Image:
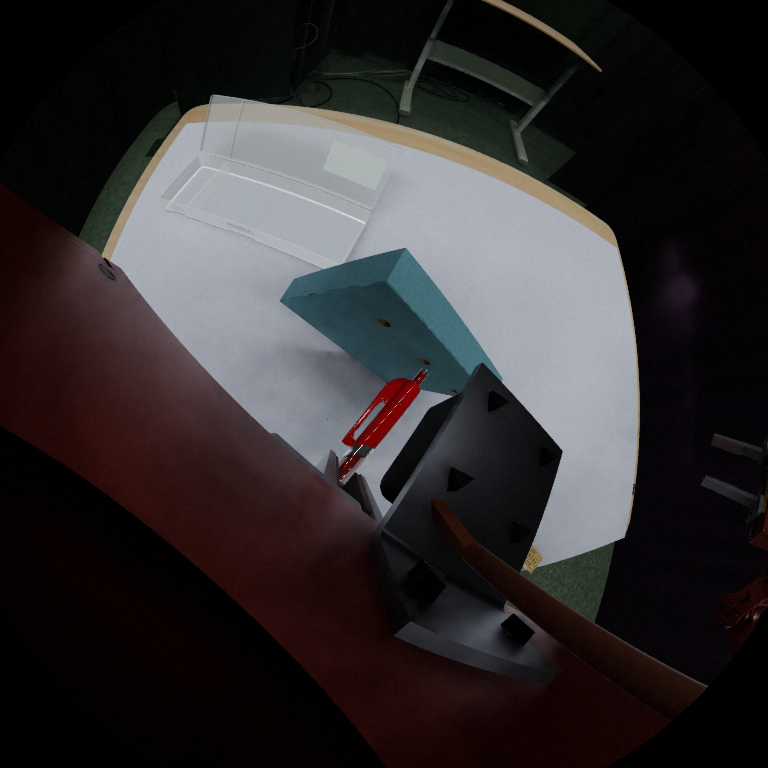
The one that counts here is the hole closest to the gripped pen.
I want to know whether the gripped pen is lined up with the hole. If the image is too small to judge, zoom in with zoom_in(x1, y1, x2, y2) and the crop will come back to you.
zoom_in(380, 320, 480, 420)
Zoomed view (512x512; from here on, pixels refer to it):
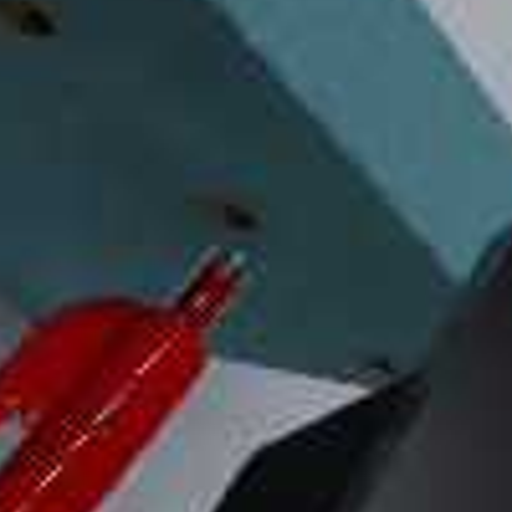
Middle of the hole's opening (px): x=227, y=214
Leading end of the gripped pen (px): x=236, y=256
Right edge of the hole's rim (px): x=255, y=226
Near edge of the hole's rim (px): x=231, y=204
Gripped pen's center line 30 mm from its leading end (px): x=73, y=459
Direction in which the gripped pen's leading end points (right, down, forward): [0.62, -0.73, 0.30]
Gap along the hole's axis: 5 mm
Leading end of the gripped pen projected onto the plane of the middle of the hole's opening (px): x=251, y=221
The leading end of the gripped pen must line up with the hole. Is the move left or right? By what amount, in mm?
Left, 3 mm
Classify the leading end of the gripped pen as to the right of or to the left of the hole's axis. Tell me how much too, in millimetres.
Right, 3 mm
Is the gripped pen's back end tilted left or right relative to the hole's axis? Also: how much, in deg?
Left, 13°
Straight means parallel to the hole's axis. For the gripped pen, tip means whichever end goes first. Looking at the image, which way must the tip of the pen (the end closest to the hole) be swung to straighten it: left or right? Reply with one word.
left
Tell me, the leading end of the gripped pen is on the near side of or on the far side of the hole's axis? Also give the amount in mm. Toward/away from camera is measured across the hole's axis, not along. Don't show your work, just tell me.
Near side, 1 mm
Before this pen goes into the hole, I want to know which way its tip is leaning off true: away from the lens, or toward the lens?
Away from the lens
